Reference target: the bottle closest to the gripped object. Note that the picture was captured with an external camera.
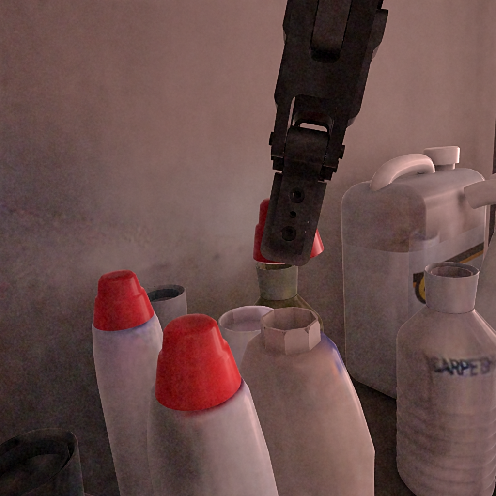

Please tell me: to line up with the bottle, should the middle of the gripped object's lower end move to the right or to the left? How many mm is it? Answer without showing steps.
Left, 1.7 mm

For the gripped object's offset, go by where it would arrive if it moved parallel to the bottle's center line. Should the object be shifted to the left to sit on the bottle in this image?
Yes

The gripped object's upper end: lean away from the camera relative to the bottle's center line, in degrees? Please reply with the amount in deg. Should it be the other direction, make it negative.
1

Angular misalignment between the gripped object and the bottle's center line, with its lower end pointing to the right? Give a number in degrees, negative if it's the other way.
3

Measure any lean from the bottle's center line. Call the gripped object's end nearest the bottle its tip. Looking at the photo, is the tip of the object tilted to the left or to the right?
To the right.

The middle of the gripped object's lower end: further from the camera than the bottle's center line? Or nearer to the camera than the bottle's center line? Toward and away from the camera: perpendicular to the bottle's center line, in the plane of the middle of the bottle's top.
Further

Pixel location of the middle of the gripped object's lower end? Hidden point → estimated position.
(288, 254)

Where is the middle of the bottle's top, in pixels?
(289, 318)

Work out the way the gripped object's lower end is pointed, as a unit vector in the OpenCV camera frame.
[0.14, 0.96, 0.23]

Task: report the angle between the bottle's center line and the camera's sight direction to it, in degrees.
65 deg

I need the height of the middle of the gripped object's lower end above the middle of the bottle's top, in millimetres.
28.1 mm

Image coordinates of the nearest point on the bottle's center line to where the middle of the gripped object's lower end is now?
(285, 262)

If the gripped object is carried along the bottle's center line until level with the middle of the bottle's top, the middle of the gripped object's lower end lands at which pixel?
(291, 307)
